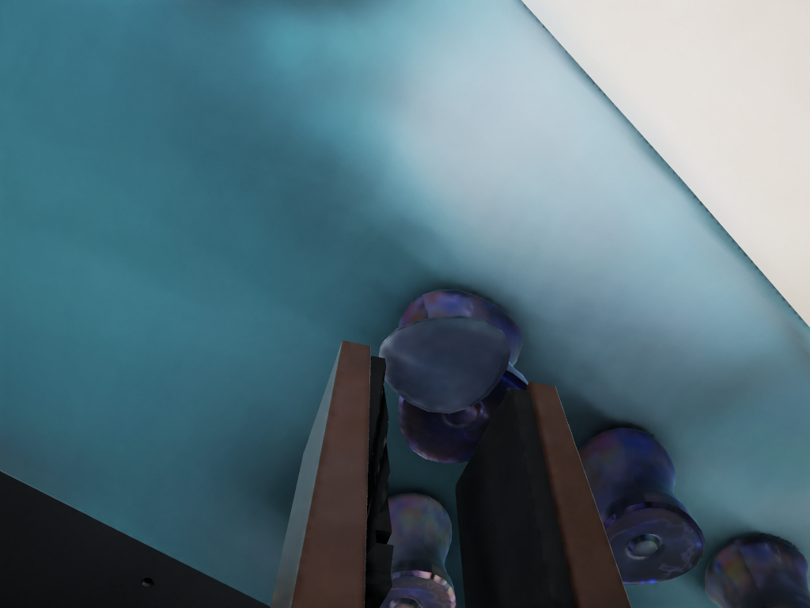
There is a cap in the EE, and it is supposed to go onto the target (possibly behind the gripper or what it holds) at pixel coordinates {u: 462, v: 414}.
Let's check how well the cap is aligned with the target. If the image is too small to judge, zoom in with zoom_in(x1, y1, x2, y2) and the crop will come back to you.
zoom_in(210, 60, 610, 460)
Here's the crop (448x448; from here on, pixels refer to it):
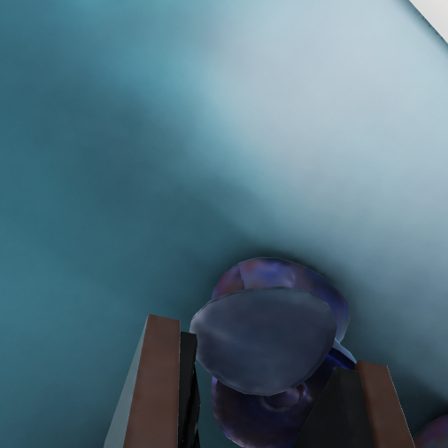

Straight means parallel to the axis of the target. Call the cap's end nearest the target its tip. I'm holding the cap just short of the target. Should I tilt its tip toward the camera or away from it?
Away from the camera.

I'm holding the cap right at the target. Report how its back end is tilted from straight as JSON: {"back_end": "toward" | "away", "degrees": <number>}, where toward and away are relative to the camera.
{"back_end": "away", "degrees": 7}

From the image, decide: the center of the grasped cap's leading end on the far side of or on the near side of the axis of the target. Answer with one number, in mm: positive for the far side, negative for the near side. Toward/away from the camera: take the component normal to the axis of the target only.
-12.7

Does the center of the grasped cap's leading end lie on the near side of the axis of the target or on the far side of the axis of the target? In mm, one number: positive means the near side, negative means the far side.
12.7

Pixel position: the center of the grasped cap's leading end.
[262, 337]

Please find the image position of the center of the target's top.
[283, 397]

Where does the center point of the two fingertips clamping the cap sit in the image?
[240, 410]

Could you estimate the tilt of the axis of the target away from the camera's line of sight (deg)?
41°

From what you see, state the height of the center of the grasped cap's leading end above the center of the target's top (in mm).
2.0 mm

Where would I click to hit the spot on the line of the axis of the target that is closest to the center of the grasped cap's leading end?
[284, 406]

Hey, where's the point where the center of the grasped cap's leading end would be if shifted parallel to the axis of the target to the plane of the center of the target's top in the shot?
[262, 329]

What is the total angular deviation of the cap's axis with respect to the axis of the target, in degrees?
7°
